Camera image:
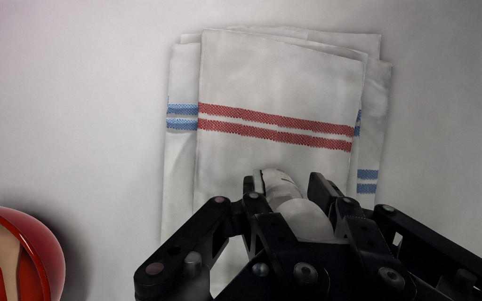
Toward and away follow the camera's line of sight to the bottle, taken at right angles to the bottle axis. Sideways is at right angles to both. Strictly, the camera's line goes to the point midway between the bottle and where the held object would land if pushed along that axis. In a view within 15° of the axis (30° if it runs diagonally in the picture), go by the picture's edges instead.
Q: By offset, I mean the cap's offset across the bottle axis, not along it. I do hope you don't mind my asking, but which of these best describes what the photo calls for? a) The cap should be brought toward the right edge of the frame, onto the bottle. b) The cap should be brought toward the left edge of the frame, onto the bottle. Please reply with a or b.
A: b

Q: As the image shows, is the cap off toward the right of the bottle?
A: Yes
